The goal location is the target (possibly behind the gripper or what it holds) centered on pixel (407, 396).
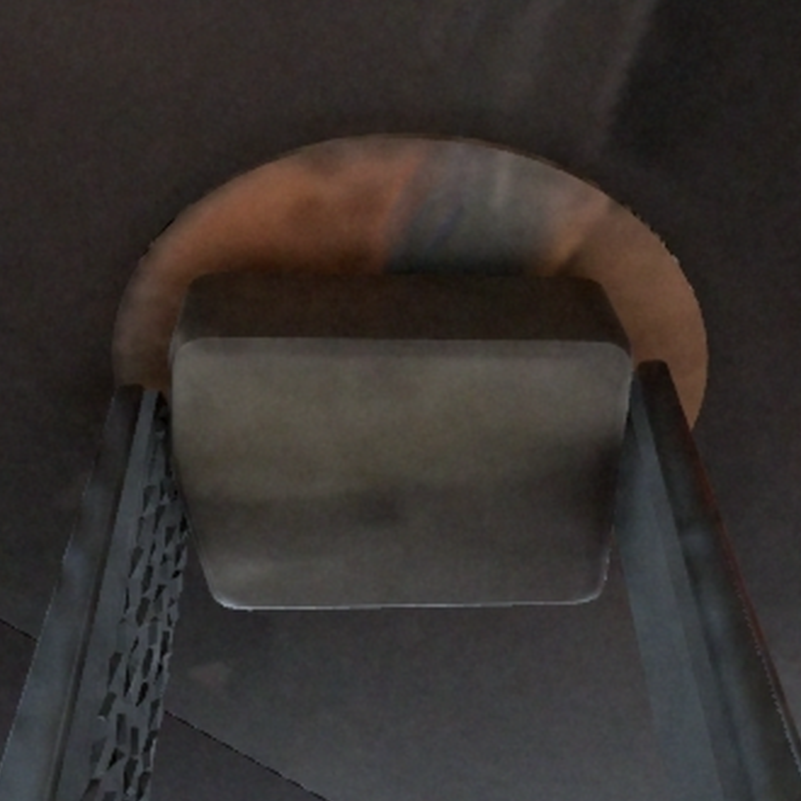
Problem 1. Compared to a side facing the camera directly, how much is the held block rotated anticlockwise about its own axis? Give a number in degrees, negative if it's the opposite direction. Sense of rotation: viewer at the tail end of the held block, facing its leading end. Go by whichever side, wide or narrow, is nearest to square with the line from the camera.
1

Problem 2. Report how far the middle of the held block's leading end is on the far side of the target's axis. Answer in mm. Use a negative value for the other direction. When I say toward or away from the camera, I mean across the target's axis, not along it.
0.3

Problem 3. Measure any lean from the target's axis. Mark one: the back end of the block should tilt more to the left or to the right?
left

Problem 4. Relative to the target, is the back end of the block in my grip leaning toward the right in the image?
Yes

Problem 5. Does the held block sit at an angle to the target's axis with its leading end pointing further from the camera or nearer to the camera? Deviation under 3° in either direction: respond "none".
none

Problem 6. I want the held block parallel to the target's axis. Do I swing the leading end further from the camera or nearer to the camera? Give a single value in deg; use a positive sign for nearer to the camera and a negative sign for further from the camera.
-1

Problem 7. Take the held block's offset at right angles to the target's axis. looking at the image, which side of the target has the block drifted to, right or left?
left
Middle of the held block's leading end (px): (396, 420)
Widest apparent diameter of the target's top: 595 px
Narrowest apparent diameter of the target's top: 432 px
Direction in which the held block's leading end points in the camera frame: [-0.01, -0.55, 0.83]
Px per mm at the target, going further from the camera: 4.6
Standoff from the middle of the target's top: 4.5 mm
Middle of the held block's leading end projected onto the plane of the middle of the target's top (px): (396, 398)
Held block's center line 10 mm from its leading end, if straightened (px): (394, 474)
